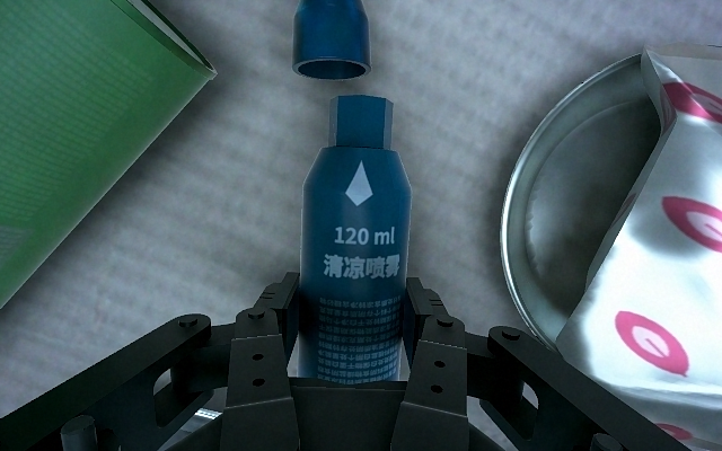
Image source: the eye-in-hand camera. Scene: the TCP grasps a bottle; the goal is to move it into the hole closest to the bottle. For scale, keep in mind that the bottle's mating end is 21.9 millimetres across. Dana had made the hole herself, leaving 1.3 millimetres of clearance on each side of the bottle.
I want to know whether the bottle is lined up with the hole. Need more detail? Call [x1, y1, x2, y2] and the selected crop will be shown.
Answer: [170, 10, 470, 310]
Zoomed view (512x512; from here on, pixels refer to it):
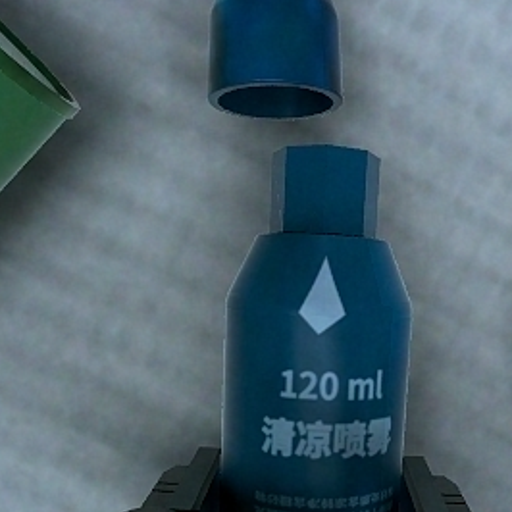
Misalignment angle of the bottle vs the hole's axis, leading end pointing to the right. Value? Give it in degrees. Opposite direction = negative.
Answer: +3.1
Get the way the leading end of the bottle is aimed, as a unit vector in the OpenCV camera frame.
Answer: [0.05, -0.99, -0.14]
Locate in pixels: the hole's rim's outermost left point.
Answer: [217, 103]
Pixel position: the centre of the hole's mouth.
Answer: [275, 103]
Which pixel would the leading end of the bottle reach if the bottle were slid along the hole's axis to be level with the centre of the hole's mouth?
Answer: [326, 103]
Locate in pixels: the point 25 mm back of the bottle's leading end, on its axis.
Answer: [320, 271]
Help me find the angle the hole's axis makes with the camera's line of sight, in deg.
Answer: 74.9
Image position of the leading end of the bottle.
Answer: [326, 155]
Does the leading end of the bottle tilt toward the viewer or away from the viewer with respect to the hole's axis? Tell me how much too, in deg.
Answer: 0.4 deg toward
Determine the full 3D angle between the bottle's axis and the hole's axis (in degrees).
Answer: 3.1
